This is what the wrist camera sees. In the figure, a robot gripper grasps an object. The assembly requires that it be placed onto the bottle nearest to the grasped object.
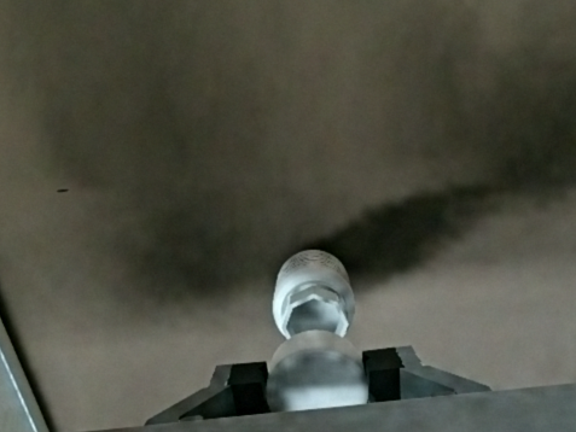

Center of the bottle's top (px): [314, 326]
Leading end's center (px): [316, 373]
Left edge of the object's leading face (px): [269, 375]
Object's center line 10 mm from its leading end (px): [317, 389]
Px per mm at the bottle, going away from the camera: 2.6
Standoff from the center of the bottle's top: 29.8 mm
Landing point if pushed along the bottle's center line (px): [315, 336]

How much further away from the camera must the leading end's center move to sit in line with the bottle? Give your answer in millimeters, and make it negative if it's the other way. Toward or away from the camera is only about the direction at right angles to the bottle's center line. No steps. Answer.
-4.0

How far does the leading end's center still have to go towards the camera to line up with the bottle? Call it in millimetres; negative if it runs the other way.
4.0

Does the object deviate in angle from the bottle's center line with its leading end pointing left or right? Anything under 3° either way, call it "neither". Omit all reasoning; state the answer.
neither
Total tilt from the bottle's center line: 1°
